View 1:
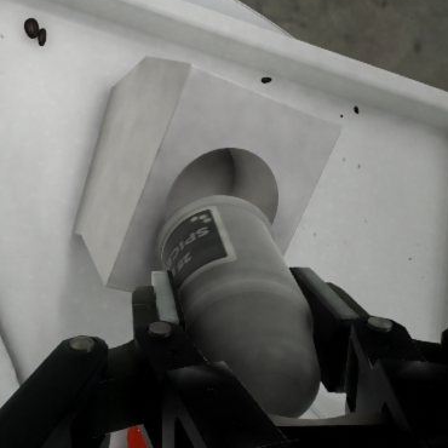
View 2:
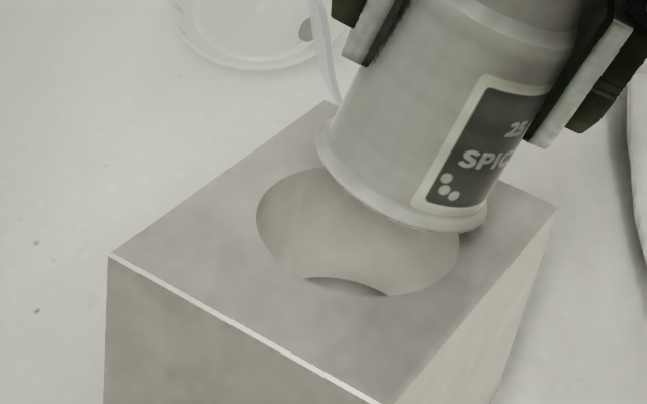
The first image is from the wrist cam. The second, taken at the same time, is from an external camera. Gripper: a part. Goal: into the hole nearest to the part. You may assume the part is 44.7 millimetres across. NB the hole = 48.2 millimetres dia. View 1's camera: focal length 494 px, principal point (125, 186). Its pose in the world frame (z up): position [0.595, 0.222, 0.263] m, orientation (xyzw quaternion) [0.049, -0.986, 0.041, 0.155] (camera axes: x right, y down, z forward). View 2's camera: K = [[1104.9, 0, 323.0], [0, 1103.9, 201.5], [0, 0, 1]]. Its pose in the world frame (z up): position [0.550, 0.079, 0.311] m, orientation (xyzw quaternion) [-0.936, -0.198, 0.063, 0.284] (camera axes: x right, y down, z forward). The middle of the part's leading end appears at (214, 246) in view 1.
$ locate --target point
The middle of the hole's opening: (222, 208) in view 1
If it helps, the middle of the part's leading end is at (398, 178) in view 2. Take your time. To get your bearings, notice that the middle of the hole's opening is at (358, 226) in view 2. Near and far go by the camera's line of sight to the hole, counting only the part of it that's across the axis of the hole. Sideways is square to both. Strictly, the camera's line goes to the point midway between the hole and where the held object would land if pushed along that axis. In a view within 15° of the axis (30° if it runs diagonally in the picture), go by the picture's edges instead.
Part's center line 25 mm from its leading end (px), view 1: (227, 285)
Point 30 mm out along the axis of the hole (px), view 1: (262, 238)
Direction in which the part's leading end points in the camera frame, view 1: [-0.02, -0.40, 0.91]
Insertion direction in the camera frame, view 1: [-0.26, -0.29, 0.92]
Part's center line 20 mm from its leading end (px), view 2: (435, 110)
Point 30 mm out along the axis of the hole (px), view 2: (380, 119)
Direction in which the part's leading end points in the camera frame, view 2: [-0.39, 0.77, 0.50]
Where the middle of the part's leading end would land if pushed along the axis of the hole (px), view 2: (393, 203)
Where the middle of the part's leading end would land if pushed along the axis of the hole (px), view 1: (205, 238)

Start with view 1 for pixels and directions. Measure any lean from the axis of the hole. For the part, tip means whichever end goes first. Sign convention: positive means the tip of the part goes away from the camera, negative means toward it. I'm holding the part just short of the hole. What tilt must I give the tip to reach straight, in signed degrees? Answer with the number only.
-6

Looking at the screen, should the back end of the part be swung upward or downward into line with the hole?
upward

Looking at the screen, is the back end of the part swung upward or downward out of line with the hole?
downward
